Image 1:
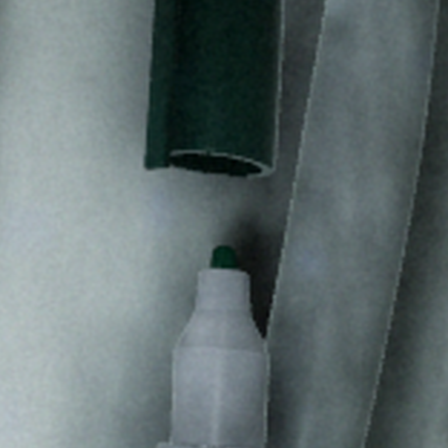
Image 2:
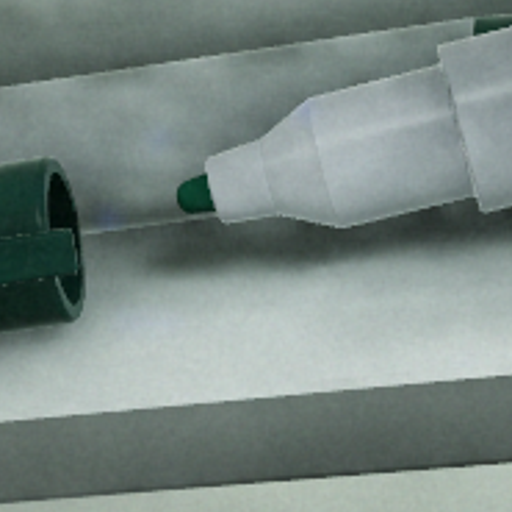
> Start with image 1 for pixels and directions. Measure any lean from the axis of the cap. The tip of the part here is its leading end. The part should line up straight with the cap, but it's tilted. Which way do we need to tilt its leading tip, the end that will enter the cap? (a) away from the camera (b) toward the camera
b
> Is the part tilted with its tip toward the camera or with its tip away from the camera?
It's tilted 4° with its tip away from the camera.
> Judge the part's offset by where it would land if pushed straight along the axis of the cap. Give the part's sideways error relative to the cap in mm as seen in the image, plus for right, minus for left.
+2.4 mm
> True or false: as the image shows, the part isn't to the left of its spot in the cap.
True
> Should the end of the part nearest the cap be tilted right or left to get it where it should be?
right
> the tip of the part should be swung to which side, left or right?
right
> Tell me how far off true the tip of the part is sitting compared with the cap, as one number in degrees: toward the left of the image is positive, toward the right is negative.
3°
